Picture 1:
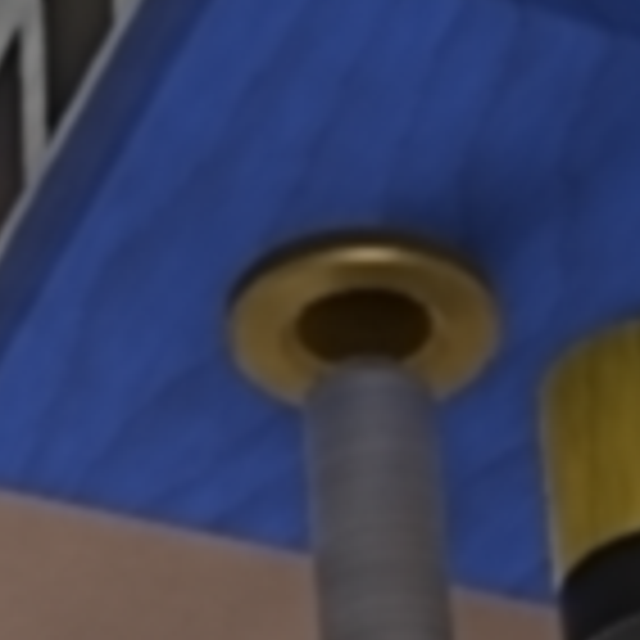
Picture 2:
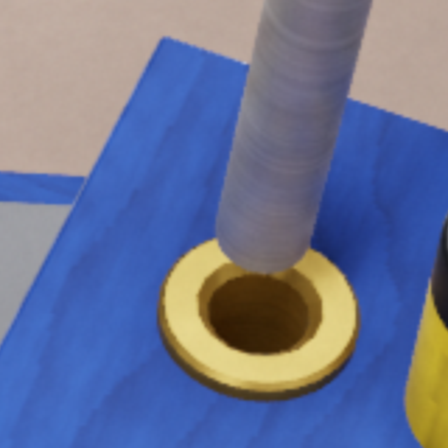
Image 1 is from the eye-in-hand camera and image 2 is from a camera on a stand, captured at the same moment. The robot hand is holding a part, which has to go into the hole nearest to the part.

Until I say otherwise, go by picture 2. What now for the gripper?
Swing the part's tail end 2.0° left and 7.2° away from the camera, pivoting on its leading end. Shift the part 0.9 mm right and 3.0 mm towards the camera. Then push it straight in.
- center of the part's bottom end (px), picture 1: (366, 372)
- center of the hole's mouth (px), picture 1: (365, 340)
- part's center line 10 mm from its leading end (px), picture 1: (377, 525)
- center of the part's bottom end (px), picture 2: (259, 244)
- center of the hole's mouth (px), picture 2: (260, 306)
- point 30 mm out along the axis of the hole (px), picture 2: (302, 62)
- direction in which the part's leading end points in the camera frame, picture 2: [-0.09, 0.51, 0.86]
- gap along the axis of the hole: 4.5 mm
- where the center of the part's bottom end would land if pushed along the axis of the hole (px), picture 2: (254, 278)
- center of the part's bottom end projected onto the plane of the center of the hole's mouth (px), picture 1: (361, 310)
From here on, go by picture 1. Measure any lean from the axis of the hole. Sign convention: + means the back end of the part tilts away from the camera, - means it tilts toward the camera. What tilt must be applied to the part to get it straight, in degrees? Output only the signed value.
-7.5
